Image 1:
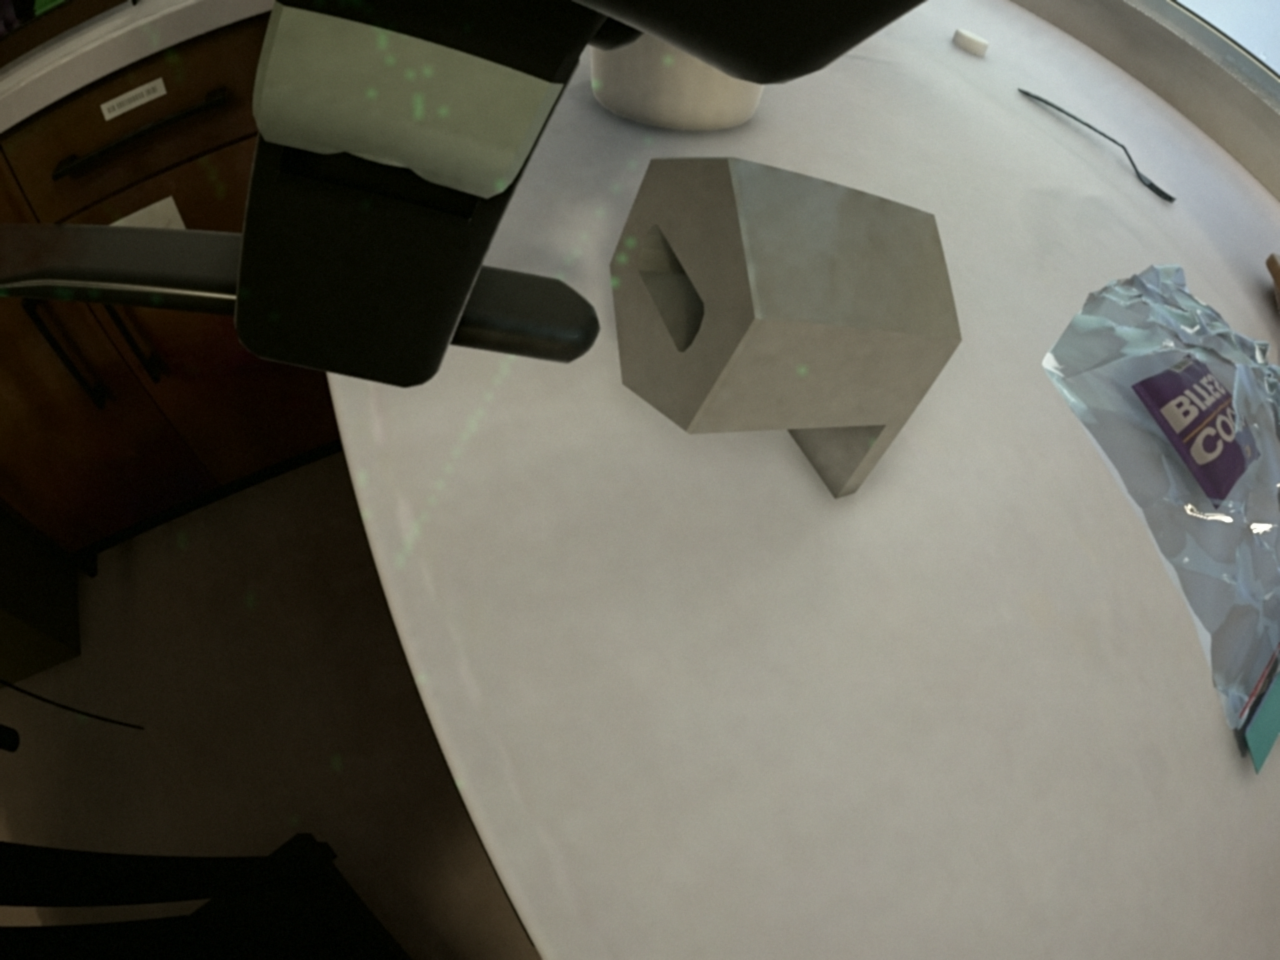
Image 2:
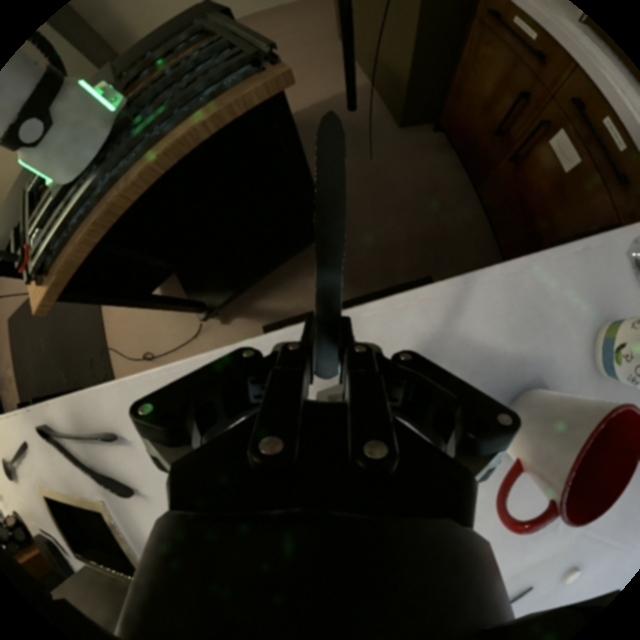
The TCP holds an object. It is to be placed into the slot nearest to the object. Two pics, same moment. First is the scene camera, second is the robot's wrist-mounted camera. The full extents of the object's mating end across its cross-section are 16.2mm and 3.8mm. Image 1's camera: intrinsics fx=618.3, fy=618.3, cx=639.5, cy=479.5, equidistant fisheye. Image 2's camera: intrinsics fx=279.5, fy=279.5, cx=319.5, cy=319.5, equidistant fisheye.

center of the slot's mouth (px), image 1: (667, 285)
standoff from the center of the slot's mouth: 13.4 mm
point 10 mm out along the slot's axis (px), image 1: (602, 281)
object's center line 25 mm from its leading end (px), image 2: (327, 340)
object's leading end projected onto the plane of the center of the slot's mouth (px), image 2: (329, 398)

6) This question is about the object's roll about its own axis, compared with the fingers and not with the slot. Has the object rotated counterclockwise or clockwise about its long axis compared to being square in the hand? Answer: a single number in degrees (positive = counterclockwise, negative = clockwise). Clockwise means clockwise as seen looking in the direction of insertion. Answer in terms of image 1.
8.7

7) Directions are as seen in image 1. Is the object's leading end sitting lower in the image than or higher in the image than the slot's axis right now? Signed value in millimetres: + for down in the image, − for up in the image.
5.7

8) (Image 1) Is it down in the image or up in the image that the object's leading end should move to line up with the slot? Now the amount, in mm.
5.7 mm up
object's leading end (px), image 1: (596, 325)
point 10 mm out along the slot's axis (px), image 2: (341, 382)
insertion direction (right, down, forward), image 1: [0.89, -0.09, 0.44]
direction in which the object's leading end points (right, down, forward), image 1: [0.91, 0.10, 0.40]

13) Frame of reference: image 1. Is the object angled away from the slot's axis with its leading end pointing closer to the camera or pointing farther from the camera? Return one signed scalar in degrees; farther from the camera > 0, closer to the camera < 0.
-5.6

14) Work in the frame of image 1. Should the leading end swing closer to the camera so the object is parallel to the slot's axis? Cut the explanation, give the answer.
no
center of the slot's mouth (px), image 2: (344, 396)

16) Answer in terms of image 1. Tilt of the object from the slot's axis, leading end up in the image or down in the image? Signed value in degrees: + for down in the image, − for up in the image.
9.7

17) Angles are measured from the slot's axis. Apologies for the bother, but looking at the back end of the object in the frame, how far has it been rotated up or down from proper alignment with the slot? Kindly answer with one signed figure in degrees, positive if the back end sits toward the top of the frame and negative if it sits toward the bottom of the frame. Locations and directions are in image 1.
+9.7°

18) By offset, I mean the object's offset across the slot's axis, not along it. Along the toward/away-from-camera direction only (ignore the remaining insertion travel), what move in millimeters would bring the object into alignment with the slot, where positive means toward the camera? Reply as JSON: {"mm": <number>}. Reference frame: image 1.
{"mm": -7.1}
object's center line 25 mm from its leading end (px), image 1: (390, 289)
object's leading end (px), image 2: (326, 379)
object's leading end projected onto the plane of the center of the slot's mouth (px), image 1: (691, 328)

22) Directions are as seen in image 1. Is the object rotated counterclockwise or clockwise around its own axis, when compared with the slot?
counterclockwise

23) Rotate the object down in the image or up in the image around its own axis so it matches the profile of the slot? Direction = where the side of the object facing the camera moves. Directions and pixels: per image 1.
down
